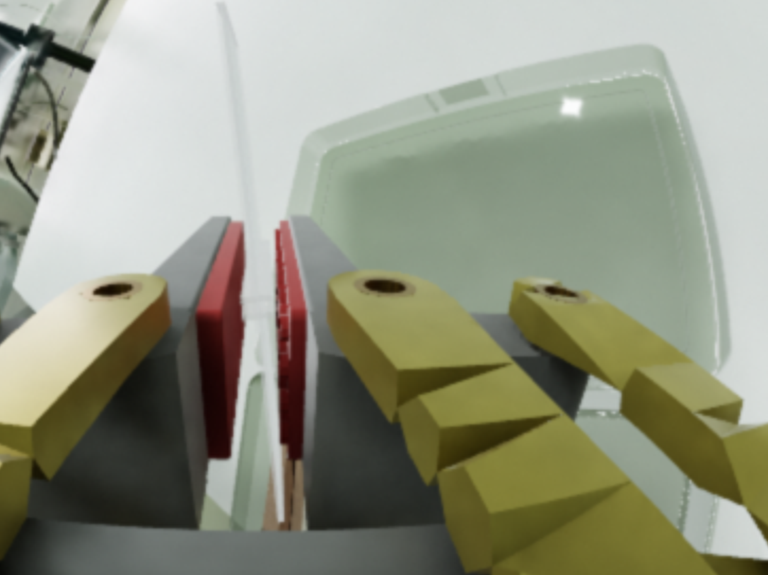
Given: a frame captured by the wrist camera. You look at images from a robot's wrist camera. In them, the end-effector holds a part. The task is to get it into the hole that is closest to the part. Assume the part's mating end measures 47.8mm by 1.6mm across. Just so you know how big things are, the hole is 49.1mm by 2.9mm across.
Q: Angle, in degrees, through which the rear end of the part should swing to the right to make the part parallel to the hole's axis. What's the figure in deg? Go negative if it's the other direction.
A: 1
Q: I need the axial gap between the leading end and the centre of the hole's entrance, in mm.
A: 1
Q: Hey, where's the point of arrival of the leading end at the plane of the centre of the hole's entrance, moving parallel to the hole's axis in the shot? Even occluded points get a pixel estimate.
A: (279, 467)
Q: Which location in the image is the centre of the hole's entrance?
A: (289, 470)
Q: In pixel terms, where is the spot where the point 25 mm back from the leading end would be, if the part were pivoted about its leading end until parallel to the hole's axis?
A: (272, 386)
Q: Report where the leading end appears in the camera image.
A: (279, 463)
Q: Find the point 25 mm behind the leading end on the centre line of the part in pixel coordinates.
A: (271, 387)
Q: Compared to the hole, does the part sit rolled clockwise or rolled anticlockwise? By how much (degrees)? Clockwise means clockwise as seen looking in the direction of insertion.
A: 5 degrees anticlockwise
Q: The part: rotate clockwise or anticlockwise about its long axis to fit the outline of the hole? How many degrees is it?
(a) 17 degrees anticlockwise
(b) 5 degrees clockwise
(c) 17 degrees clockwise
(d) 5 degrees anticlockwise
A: b
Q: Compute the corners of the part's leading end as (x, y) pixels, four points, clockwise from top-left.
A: (275, 417), (280, 417), (284, 524), (278, 525)
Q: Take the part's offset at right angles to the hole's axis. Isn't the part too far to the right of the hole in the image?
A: No
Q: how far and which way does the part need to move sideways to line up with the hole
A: 3 mm right
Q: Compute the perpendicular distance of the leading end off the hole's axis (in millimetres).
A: 3
